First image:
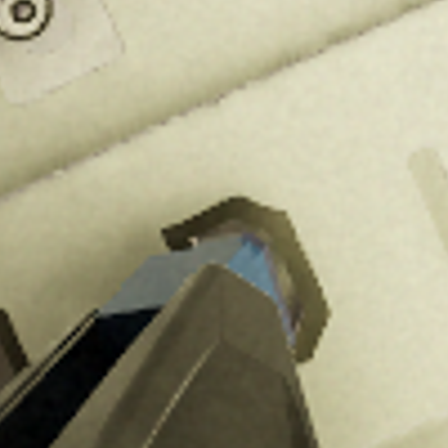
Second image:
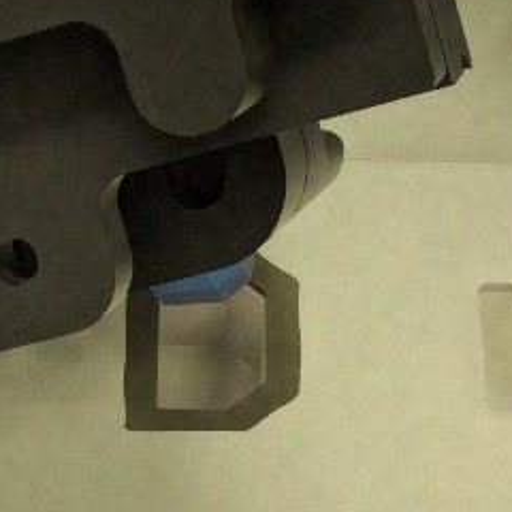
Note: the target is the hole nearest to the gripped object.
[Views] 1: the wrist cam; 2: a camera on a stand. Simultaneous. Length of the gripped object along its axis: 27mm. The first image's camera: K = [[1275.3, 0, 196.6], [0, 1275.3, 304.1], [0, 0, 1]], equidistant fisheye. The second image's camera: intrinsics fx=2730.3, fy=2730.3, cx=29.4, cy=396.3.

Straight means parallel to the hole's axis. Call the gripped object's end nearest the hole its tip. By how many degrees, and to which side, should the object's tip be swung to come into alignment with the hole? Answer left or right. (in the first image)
15 degrees, left
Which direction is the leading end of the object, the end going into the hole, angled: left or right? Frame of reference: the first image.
right
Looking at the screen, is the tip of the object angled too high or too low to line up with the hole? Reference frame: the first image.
Too high
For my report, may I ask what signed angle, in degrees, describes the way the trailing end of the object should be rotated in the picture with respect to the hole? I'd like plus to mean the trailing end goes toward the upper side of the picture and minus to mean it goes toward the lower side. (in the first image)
+19°
